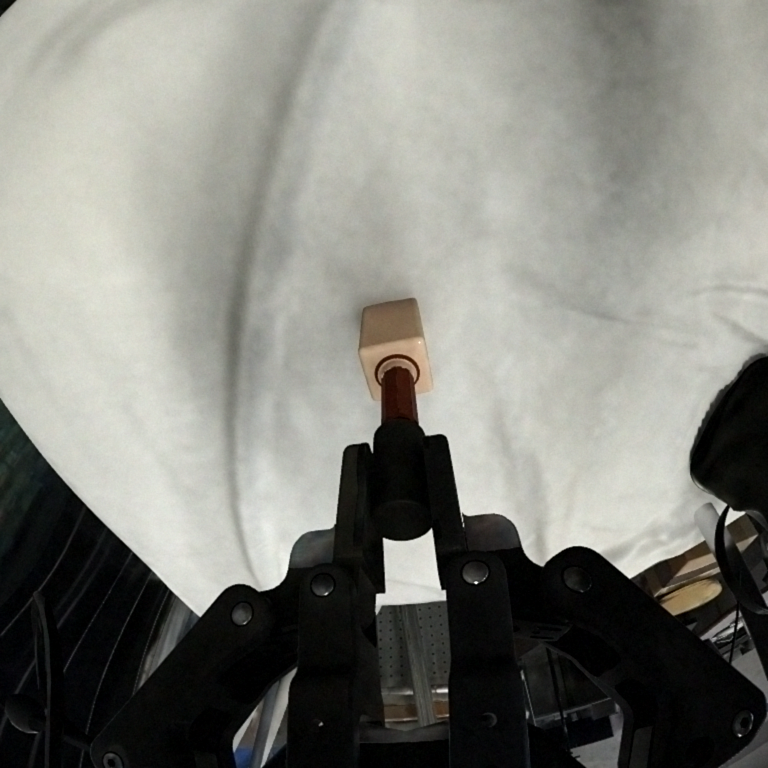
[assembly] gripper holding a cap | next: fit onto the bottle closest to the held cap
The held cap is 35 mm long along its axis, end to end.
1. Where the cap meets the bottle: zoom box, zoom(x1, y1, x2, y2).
zoom(270, 360, 490, 580)
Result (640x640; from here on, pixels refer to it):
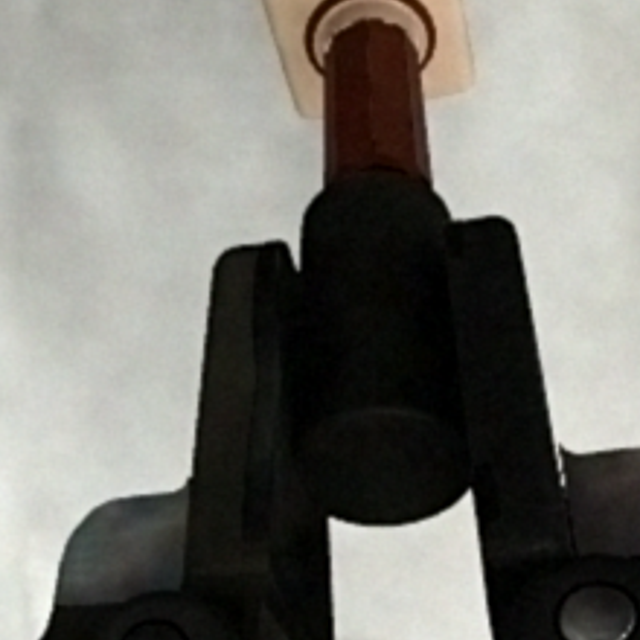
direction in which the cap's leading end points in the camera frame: [0.01, -0.50, 0.87]
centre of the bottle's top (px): [378, 196]
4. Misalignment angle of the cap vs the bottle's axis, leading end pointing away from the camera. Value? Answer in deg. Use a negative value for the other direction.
5
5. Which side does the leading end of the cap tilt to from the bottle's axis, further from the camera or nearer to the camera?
further
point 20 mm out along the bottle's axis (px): [385, 325]
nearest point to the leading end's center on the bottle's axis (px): [380, 234]
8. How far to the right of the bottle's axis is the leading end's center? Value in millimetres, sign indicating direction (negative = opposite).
-0.4
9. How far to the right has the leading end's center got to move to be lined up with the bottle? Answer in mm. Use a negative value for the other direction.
0.4
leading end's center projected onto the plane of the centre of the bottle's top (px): [375, 192]
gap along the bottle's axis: 6.4 mm
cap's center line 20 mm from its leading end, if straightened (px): [383, 370]
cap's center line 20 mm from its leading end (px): [380, 357]
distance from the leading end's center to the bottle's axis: 0.7 mm
